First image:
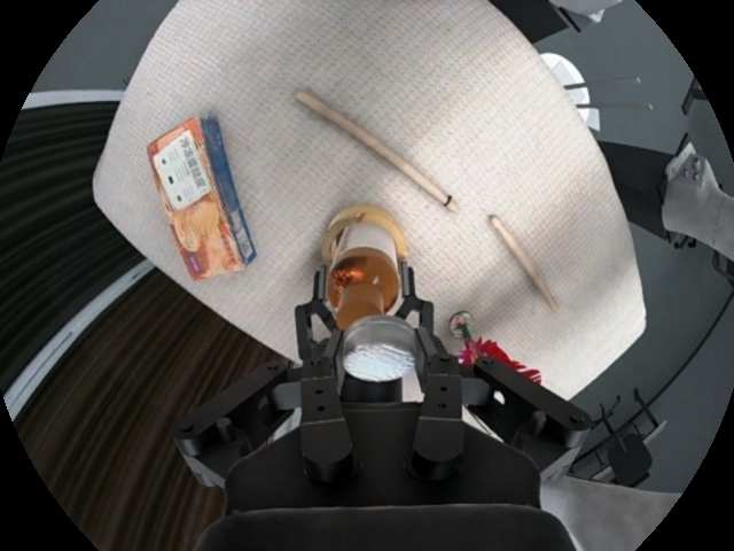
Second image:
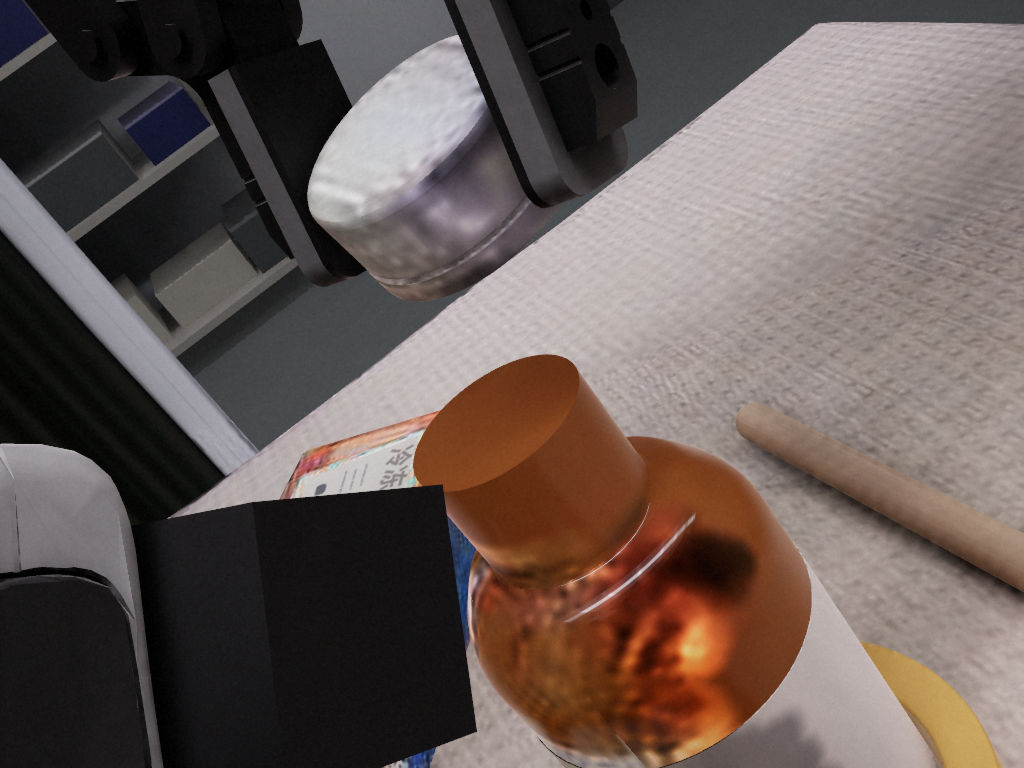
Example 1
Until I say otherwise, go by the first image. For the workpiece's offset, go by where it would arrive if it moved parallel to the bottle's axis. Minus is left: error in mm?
12.7 mm

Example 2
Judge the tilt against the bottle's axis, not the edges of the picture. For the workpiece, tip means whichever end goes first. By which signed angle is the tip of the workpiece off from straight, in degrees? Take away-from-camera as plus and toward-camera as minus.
-12°

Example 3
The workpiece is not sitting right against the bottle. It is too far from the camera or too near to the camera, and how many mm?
Too near to the camera, by 13.5 mm.

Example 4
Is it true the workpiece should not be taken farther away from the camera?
No

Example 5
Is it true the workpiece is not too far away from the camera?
Yes
